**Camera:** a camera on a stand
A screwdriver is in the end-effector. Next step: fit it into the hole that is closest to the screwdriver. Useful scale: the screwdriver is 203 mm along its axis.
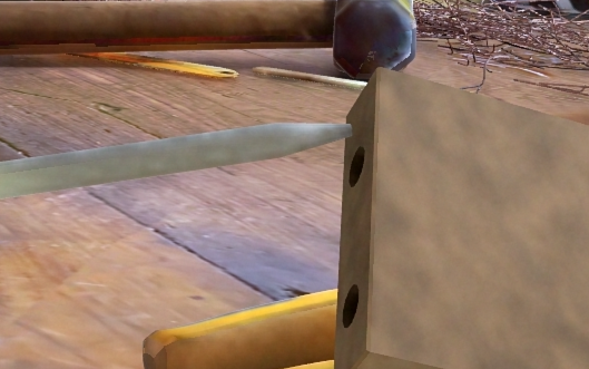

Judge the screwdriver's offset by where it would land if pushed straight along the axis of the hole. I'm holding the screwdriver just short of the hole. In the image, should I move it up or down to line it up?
down
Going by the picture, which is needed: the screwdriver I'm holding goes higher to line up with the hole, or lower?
lower
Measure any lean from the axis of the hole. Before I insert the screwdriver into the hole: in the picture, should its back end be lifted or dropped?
Lifted
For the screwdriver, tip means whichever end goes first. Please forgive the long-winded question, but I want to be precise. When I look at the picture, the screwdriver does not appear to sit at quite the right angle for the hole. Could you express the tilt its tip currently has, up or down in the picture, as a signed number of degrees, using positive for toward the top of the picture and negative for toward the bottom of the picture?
+22°
